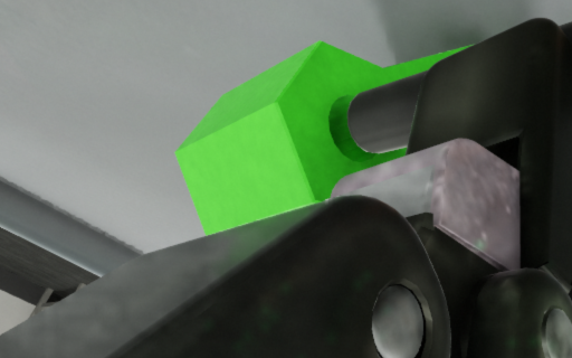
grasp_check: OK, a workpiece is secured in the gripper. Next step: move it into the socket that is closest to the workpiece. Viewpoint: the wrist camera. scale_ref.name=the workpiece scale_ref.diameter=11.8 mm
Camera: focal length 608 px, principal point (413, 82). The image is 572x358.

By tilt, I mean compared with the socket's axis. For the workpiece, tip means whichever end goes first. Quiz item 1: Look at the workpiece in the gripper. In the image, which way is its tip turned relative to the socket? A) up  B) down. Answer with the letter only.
A
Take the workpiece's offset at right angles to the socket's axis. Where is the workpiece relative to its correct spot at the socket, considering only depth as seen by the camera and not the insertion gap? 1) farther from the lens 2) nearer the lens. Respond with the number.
2
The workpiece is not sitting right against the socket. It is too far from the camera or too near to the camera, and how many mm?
Too near to the camera, by 4 mm.
